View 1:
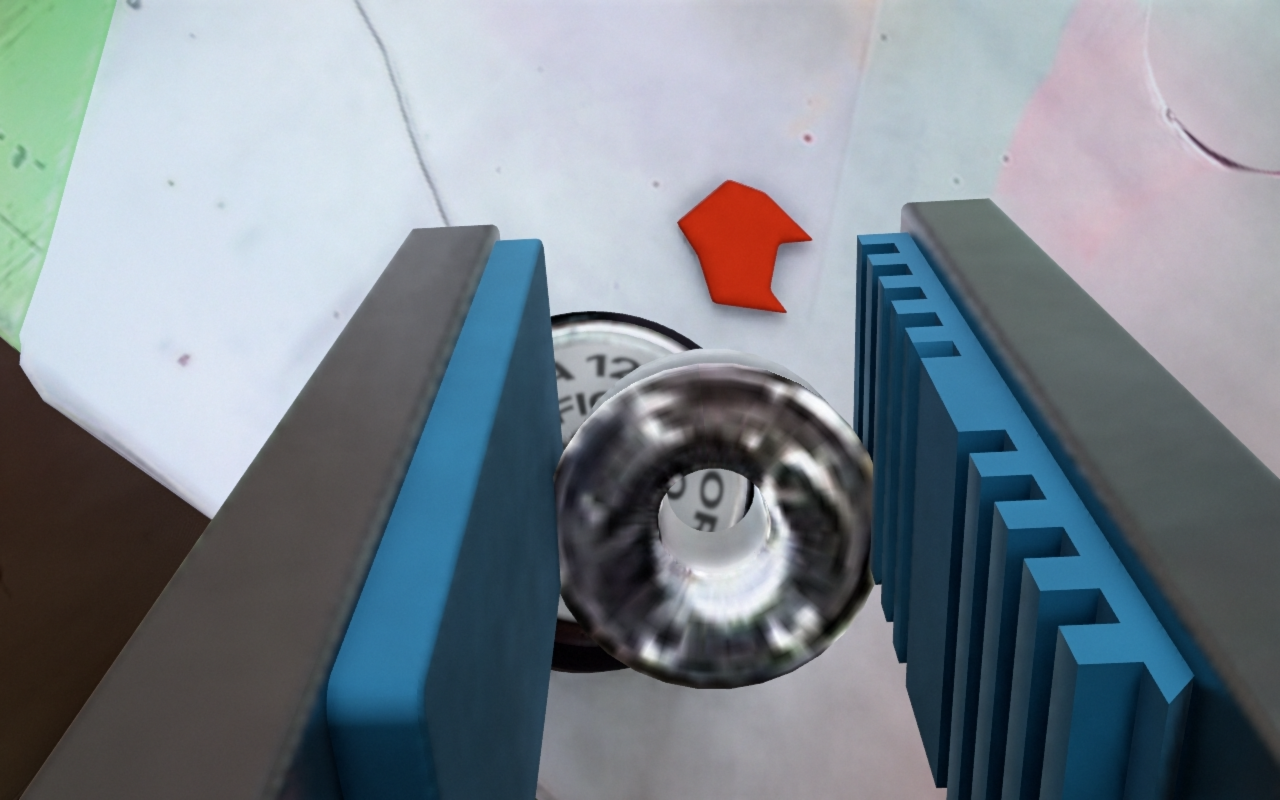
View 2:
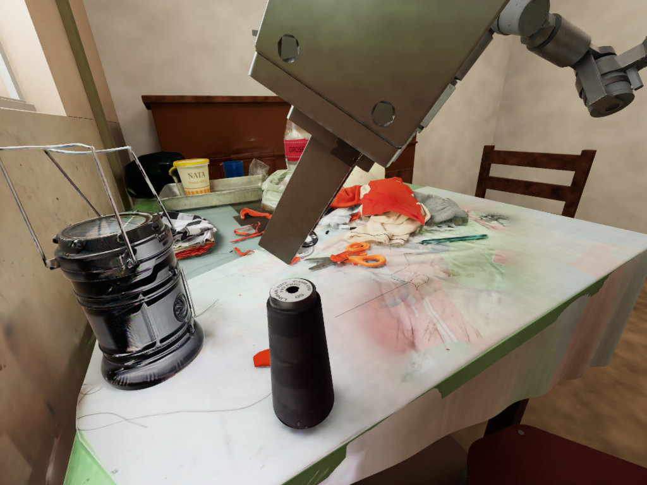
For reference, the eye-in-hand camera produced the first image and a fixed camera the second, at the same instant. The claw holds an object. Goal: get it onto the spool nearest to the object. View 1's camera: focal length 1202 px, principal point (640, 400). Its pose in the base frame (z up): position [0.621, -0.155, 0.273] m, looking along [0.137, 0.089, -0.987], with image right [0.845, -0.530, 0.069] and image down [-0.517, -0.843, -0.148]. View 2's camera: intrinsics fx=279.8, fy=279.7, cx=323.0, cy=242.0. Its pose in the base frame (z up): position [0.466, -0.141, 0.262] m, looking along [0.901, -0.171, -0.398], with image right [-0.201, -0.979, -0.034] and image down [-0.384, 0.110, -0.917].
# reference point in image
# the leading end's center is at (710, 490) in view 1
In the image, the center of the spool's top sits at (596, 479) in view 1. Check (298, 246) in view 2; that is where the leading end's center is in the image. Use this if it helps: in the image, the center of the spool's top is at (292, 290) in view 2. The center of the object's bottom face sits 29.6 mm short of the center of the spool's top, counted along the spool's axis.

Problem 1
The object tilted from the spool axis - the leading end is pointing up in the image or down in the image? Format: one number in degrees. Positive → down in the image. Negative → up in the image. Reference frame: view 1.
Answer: -20
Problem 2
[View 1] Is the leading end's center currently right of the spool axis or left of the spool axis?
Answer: right
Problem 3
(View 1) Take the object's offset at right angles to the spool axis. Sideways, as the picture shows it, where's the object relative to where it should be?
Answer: Too far right
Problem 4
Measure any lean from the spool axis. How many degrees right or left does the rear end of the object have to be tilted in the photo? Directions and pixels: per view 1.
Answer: 6° right.
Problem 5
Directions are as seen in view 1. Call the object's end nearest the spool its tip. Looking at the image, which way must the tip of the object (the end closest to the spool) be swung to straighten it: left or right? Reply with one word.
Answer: left
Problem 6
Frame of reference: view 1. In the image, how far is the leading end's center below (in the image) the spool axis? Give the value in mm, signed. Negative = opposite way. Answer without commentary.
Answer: 3.1
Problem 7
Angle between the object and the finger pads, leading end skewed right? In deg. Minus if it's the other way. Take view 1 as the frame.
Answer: 1
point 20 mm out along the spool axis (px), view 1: (605, 459)
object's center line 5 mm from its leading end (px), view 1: (712, 510)
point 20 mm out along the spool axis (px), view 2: (290, 264)
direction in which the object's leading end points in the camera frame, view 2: [-0.26, 0.78, 0.57]
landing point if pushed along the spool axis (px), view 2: (301, 285)
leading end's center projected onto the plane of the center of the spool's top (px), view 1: (671, 512)
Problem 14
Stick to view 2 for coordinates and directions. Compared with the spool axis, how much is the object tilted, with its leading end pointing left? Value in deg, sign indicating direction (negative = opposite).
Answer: 15
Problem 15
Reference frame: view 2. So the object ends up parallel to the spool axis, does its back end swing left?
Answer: yes
